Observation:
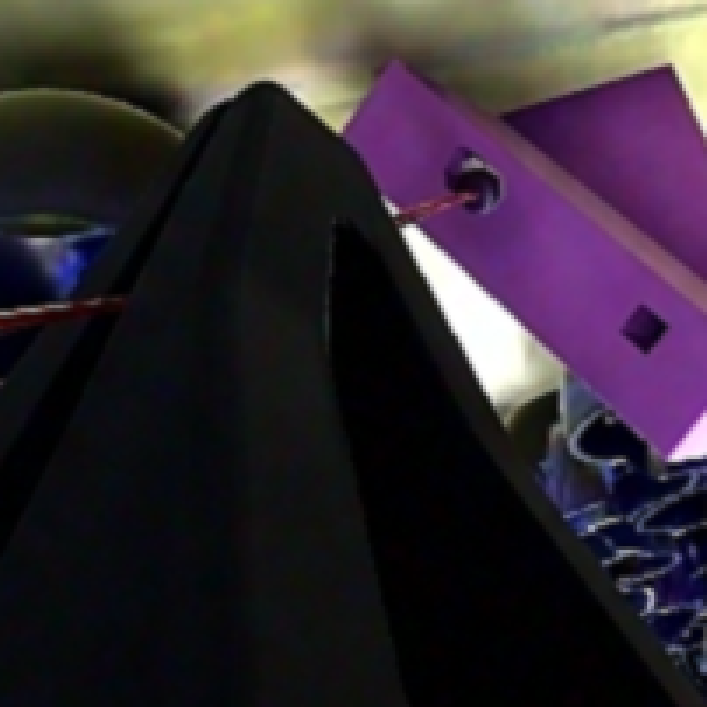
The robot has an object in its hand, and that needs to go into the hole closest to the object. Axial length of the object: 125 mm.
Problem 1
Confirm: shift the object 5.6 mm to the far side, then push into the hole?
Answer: Not yet. Swing the object's rear end 9.0° toward the top of the picture and 16.8° to the far side, pivoting on its leading end. Then make that move, and push it straight in.
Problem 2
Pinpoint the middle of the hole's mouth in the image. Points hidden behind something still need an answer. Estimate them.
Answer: [464, 174]
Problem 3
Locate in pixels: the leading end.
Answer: [483, 185]
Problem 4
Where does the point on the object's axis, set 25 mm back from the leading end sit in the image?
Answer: [429, 200]
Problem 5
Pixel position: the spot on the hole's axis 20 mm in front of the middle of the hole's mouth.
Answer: [391, 143]
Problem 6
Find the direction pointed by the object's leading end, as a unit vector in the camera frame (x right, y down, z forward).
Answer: [0.28, -0.05, 0.96]
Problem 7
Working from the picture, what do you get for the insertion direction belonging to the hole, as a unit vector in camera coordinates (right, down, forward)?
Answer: [0.47, 0.20, 0.86]
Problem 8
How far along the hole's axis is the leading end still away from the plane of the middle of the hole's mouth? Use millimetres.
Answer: 3.7 mm
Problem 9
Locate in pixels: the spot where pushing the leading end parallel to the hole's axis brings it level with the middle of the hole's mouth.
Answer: [495, 190]
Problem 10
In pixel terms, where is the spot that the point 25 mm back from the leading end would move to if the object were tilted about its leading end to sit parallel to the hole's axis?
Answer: [388, 146]
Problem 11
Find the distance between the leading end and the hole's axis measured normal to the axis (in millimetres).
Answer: 5.6 mm
